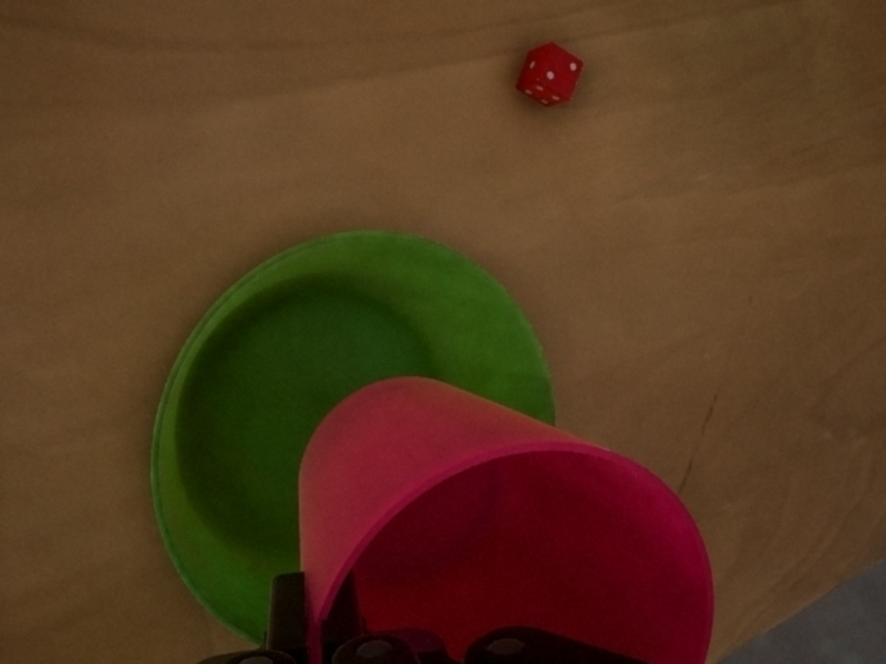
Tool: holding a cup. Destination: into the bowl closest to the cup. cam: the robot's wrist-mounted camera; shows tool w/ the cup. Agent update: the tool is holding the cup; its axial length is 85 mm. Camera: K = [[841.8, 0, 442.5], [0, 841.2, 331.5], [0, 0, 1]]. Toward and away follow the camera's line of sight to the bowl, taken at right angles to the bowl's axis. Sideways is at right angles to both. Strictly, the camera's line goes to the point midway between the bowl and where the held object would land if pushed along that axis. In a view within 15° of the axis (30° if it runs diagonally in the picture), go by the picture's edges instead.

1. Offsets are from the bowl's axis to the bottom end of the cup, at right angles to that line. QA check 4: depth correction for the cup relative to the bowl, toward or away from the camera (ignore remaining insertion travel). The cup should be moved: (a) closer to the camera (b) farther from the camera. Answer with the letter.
a

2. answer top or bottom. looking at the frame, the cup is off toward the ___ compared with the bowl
bottom

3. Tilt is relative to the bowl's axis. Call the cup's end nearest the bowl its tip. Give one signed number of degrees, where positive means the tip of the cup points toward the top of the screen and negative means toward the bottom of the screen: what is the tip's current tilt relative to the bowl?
10

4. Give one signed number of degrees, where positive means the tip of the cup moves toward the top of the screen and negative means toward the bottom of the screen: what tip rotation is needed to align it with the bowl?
-10

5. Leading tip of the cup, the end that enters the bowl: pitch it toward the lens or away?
Toward the lens

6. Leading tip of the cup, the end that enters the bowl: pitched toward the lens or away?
Away

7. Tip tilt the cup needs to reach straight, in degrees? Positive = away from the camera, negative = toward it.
-4°
